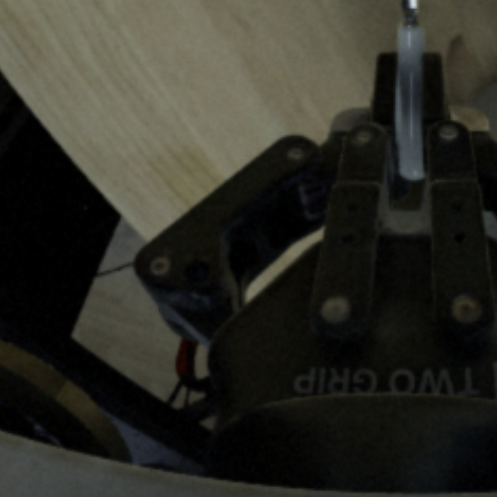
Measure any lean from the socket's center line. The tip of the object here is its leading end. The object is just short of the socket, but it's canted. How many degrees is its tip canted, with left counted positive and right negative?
+6°
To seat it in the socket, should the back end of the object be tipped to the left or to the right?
left
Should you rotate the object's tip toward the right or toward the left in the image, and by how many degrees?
Toward the right, 6°
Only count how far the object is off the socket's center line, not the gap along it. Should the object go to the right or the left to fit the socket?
It should go to the left.
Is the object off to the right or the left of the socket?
It's off to the right.
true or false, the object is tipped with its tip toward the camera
true
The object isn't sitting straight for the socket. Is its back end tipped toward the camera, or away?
Away
